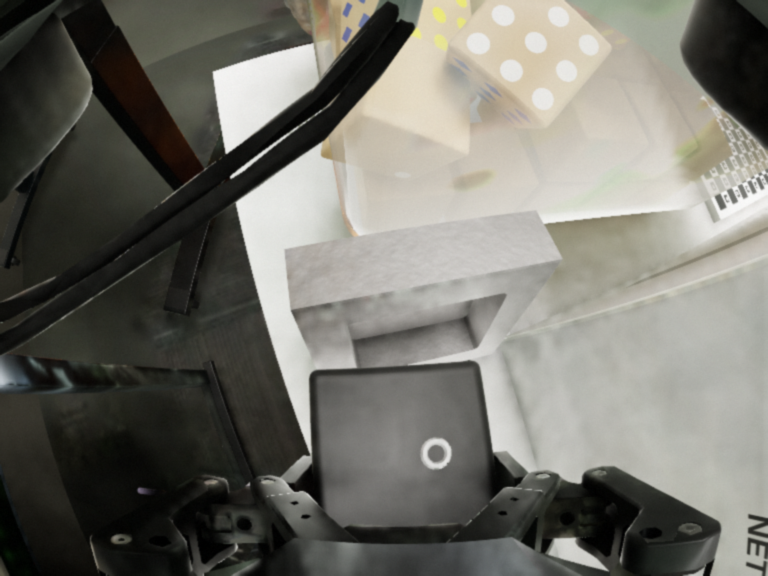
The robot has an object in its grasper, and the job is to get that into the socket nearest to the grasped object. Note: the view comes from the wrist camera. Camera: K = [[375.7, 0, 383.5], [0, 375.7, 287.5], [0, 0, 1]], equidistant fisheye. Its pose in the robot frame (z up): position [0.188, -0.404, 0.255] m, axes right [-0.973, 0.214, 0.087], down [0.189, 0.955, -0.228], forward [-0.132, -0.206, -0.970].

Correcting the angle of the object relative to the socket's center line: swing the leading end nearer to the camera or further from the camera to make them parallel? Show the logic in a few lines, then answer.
If it were straight, the object would be seen about 75° from end-on
It's seen about 78° from end-on
Its rear end leans 78 - 75 = 3° further from the camera, so its leading end points nearer to the camera
Answer: Further

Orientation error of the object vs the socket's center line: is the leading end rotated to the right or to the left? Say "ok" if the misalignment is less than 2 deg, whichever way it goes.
Right

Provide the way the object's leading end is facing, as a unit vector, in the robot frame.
[-0.13, -0.96, -0.24]

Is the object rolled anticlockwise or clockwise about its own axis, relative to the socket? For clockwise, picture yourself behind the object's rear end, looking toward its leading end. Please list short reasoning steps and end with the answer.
Across its leading end, its midline runs from [312, 386] to [459, 377]
Matched to the socket, that would run from [313, 388] to [461, 375]
So it's rolled about 7° clockwise
Answer: Clockwise

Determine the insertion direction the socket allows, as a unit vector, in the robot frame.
[-0.01, -0.95, -0.30]

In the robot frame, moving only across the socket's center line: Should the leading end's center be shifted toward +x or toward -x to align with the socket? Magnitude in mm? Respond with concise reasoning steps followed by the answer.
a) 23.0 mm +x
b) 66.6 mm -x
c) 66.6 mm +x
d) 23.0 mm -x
Move to the right ≈ 23.2 mm, along [-0.99, -0.04, 0.15]
Move further from the camera ≈ 0.4 mm, along [-0.16, 0.30, -0.94]
x: 23.2 × -0.99 + 0.4 × -0.16 = -23.0 mm
Answer: d
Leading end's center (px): [388, 383]
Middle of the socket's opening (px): [424, 339]
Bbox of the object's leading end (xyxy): [310, 357, 485, 399]
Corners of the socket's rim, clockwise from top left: [345, 324], [514, 290], [476, 348], [354, 375]
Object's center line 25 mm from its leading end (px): [393, 432]
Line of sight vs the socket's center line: 70 deg
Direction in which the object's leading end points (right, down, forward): [-0.10, -0.89, 0.45]
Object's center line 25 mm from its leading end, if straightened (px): [400, 430]
